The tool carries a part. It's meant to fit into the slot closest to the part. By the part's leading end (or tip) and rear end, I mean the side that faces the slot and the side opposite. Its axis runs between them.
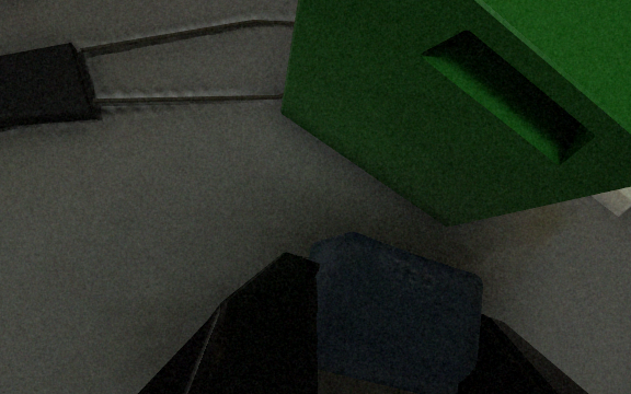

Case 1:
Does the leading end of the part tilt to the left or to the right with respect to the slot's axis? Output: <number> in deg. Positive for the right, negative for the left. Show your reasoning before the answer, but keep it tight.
Leading end at (407, 258)
10 mm back along its center line: (396, 321)
If it were straight, that would be at (374, 316)
The difference has a component of 21.3 px to the right
At about 6.87 px/mm, that's 21.3 / 6.87 = 3.1 mm
Its rear end leans asin(3.1 / 10) = 18° that way, so its leading end points to the left
Answer: -18
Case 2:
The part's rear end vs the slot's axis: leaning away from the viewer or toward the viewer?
Toward
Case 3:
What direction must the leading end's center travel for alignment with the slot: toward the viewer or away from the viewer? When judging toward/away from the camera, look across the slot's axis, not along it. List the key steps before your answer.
Leading end at (407, 258), slot at (511, 100)
Gap along the axis ≈ 28.7 mm
Pushed straight in, it lands at (491, 114)
Its miss has a component of 22.4 px away from the viewer
Scale that way ≈ 3.52 px/mm
Offset = 22.4 / 3.52 = 6.4 mm
Answer: Toward
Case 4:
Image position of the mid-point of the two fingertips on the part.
(401, 300)
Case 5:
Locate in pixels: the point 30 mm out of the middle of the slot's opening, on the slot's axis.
(417, 265)
